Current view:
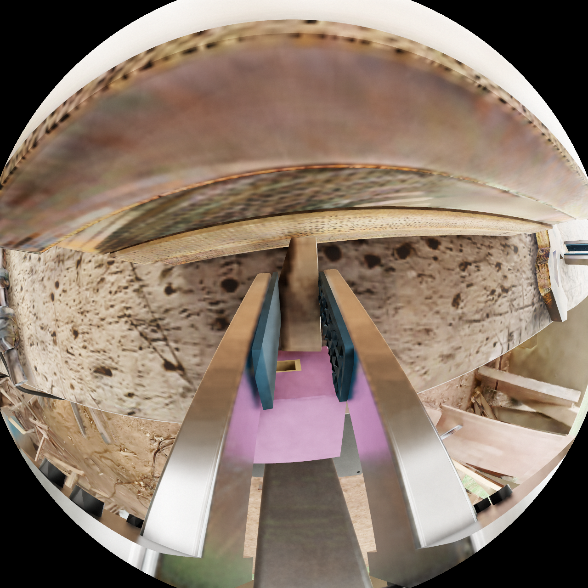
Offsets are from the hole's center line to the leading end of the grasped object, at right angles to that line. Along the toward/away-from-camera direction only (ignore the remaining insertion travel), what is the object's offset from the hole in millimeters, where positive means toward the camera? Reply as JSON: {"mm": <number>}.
{"mm": -5}
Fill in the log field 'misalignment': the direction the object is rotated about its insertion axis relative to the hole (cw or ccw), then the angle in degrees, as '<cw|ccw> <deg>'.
cw 11
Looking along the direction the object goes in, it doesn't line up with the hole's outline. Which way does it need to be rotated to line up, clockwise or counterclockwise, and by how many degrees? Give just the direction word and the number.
counterclockwise 11
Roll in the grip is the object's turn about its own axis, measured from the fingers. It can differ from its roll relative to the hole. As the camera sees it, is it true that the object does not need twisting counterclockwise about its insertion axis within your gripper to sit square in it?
No
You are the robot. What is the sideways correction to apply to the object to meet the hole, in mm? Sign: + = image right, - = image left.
-14 mm
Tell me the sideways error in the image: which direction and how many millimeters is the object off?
Right, 14 mm
